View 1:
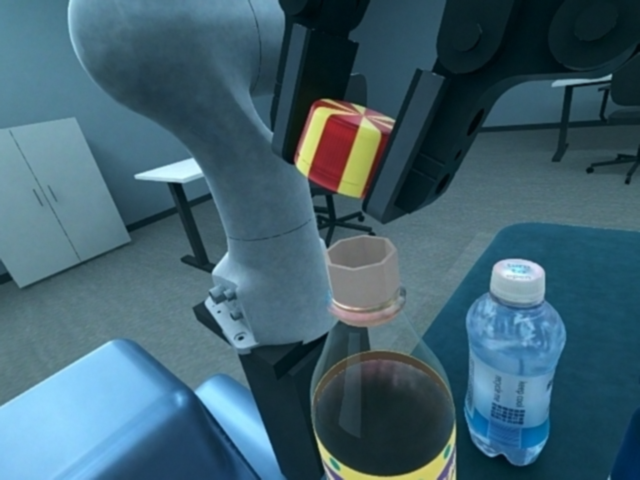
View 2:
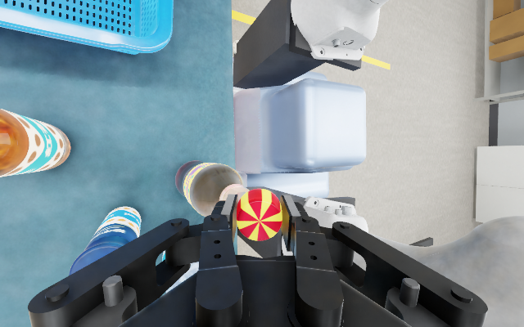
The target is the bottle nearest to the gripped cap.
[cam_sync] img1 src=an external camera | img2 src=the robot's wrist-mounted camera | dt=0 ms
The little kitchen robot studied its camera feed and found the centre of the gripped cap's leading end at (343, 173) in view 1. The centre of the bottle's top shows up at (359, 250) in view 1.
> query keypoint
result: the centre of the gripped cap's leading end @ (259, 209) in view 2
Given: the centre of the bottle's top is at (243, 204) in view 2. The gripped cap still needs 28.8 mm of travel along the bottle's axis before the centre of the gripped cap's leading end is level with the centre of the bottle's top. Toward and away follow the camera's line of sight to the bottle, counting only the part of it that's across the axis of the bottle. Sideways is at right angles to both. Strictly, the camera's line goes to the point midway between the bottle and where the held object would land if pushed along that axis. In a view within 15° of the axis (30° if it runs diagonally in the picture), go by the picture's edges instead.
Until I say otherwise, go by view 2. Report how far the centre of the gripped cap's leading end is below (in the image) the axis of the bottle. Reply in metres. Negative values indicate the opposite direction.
-0.0020
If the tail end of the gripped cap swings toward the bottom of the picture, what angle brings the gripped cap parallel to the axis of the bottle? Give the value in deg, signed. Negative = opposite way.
-21
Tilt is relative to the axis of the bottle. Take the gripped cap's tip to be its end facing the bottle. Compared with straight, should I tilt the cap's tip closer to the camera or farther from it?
Closer to the camera.
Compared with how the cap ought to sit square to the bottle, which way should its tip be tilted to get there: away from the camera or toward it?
Toward it
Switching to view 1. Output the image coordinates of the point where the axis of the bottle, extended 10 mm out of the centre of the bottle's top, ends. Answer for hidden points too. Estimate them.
(355, 225)
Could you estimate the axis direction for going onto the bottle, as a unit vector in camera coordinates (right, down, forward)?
[0.17, 0.89, 0.42]
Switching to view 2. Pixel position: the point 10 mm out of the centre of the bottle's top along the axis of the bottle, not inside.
(248, 207)
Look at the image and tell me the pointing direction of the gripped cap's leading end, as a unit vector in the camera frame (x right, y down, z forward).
[-0.03, -0.21, 0.98]
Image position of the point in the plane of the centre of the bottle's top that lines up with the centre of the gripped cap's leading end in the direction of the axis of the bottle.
(243, 201)
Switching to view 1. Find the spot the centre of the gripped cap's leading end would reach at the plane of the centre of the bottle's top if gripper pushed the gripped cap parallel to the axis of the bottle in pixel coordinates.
(355, 253)
